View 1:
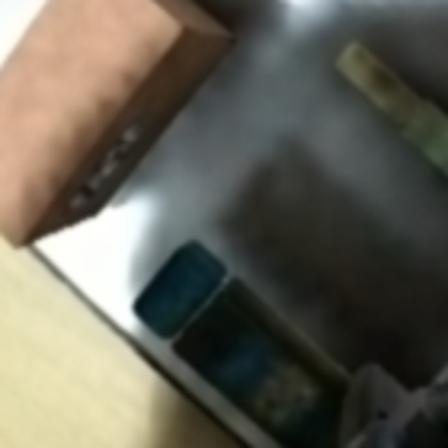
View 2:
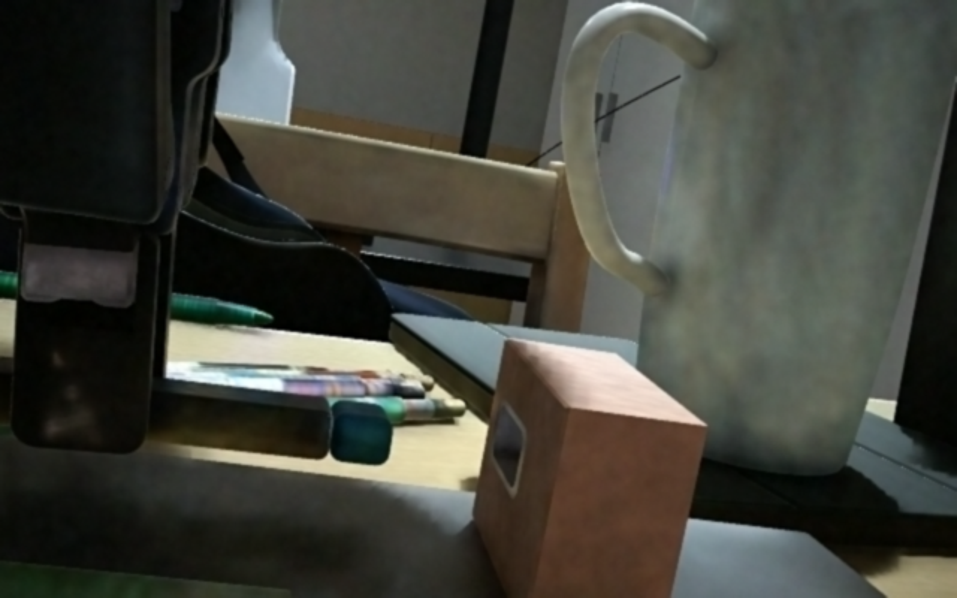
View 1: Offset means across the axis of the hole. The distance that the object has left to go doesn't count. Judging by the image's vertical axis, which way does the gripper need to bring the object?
Up
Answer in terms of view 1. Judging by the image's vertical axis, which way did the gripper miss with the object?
Down
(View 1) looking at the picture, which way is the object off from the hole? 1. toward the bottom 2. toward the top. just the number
1
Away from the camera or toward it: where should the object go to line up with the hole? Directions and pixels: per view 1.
Toward it
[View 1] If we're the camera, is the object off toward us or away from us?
away from us
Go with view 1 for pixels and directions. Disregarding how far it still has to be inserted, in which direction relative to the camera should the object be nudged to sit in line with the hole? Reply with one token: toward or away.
toward
